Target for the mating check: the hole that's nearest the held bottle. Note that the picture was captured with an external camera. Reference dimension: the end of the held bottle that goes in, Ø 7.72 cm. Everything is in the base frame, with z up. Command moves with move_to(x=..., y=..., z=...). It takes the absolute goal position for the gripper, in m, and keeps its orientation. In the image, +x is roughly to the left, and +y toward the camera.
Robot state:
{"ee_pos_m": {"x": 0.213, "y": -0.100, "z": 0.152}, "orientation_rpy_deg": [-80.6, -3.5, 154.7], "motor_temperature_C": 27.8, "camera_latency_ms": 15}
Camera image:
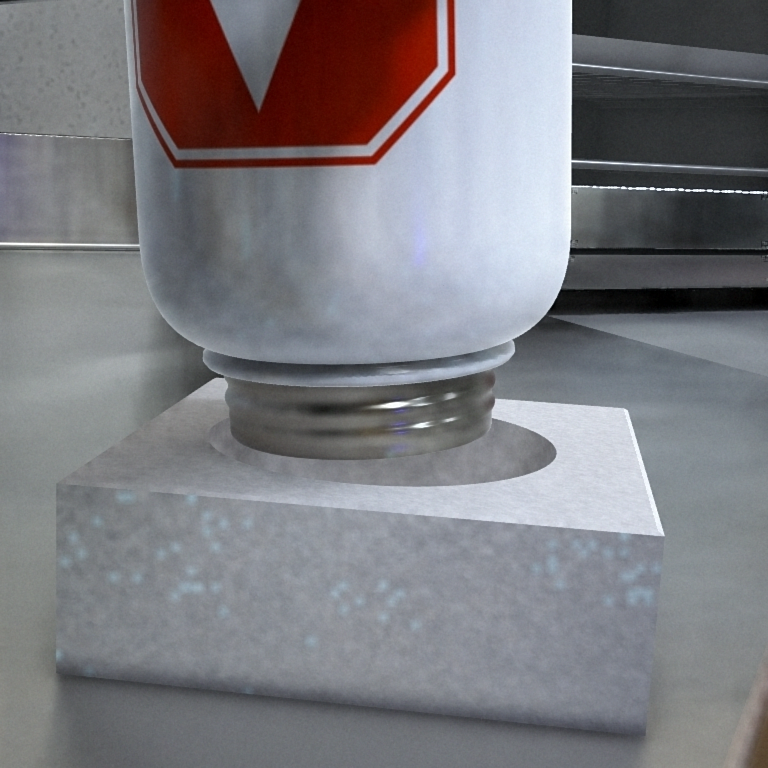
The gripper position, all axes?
{"x": 0.213, "y": -0.100, "z": 0.152}
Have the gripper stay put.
move_to(x=0.213, y=-0.100, z=0.152)
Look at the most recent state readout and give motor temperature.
27.8 C
